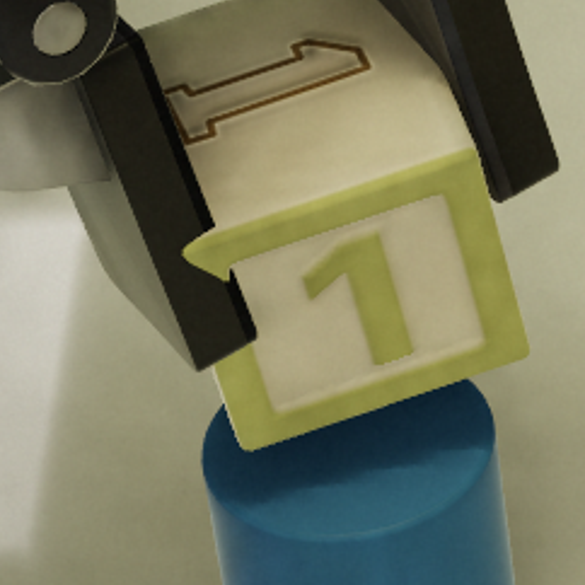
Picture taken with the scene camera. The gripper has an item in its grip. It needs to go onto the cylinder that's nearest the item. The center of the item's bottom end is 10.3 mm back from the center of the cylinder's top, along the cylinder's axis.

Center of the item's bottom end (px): (346,302)
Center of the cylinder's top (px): (346,438)
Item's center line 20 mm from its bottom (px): (304,162)
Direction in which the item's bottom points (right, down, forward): [0.24, 0.65, 0.72]
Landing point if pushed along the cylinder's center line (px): (358,382)
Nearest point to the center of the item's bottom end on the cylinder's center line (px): (334,358)
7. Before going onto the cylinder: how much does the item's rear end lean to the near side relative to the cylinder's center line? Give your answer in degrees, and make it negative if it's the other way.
7
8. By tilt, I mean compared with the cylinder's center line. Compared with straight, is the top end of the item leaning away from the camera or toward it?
Toward
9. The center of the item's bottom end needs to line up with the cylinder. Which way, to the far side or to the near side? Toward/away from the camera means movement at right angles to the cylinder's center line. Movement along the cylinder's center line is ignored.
Near side
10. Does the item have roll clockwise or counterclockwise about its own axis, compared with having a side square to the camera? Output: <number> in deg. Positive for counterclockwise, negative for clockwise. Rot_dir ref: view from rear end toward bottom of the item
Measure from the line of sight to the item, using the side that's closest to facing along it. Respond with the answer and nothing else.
4
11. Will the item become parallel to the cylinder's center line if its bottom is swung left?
Yes
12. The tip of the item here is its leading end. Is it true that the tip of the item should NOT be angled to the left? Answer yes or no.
no
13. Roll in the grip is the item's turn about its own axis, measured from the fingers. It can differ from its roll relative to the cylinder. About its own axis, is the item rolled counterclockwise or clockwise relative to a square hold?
Clockwise
